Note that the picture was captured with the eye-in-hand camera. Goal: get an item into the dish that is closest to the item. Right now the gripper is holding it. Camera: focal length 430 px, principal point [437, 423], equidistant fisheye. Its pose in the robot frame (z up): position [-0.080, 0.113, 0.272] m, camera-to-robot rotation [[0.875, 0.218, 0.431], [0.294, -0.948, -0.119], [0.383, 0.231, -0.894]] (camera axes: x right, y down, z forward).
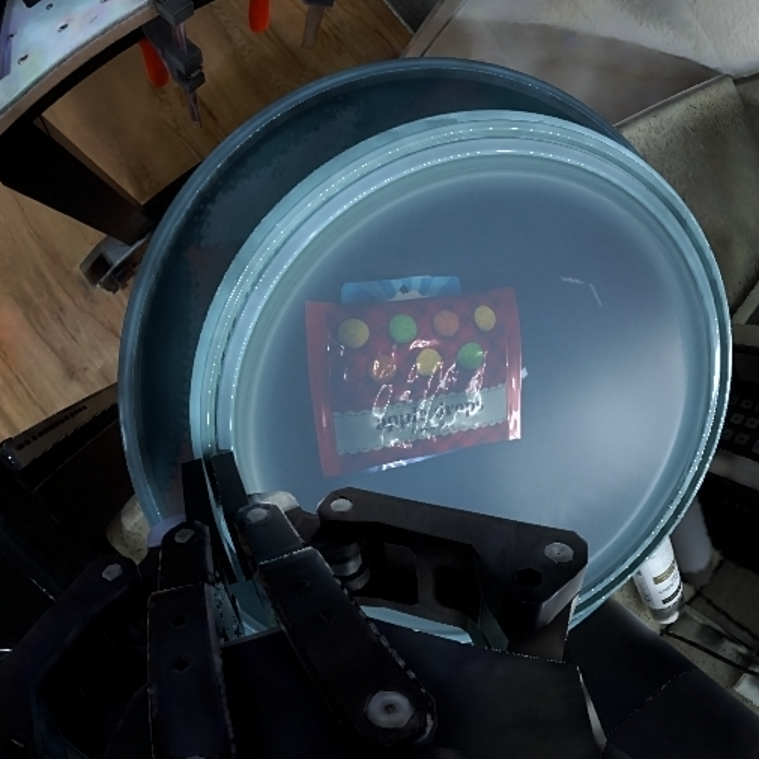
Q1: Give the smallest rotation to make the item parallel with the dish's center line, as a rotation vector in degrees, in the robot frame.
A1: [-10, 6, 0]
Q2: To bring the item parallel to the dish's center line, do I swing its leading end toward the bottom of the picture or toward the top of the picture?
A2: Down
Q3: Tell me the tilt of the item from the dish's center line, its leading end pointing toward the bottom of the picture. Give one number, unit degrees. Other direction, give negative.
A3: -10
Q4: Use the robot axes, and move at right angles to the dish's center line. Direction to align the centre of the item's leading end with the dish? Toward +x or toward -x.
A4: +x
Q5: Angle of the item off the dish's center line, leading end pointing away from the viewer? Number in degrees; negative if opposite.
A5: +5
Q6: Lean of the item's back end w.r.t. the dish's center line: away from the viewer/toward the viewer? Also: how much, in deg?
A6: 5° toward
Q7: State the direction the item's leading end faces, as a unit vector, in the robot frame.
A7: [0.11, 0.17, -0.98]
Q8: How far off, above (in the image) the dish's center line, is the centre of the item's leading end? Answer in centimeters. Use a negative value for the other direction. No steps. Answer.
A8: -1.56
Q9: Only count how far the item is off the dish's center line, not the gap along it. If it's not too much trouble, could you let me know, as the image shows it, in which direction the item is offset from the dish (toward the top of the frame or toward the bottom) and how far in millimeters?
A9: Toward the bottom of the frame, 15.6 mm
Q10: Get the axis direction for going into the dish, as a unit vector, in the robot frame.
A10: [0.00, 0.00, -1.00]
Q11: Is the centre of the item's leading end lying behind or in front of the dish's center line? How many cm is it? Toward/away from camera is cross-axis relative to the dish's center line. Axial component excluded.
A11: 0.60 cm in front
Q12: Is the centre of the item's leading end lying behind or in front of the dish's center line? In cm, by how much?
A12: 0.60 cm in front
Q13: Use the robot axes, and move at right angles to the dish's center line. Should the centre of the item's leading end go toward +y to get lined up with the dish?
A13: Yes
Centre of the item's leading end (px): [506, 446]
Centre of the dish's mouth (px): [510, 404]
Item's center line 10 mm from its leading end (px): [517, 457]
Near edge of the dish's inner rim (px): [164, 254]
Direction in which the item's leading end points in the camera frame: [-0.23, -0.37, 0.90]
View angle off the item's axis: 34°
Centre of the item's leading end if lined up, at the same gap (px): [535, 413]
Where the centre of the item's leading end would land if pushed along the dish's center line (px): [484, 434]
